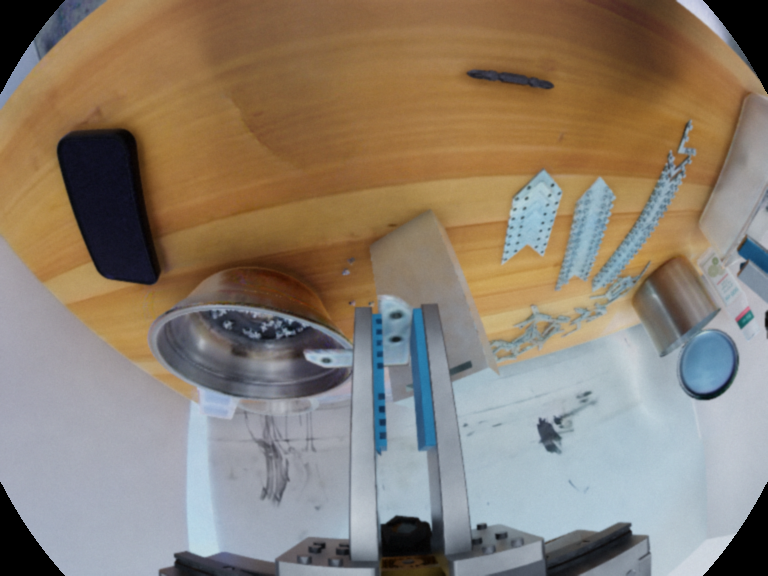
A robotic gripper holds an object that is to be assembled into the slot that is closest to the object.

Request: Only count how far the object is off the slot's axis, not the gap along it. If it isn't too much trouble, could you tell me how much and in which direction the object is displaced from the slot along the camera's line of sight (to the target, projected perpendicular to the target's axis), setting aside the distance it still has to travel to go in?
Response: 2.2 mm toward the camera
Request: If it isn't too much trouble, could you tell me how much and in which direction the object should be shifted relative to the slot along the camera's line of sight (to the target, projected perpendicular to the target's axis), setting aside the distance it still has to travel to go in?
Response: 2.2 mm away from the camera
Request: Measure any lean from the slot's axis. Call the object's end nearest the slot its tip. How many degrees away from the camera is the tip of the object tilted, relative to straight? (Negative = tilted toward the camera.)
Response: -13°
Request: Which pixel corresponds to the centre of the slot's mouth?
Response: [437, 377]
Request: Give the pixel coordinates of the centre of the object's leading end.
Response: [409, 364]
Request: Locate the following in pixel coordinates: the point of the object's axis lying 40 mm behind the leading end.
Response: [338, 329]
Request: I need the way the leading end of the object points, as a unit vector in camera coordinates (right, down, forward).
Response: [0.72, 0.47, 0.52]
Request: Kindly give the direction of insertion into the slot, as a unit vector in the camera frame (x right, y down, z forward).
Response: [0.57, 0.45, 0.69]
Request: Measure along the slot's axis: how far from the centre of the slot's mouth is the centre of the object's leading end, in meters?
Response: 0.0336 m
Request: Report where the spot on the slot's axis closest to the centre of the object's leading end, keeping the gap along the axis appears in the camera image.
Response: [406, 361]
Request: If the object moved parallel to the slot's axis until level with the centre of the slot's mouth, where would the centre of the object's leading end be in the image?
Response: [440, 379]
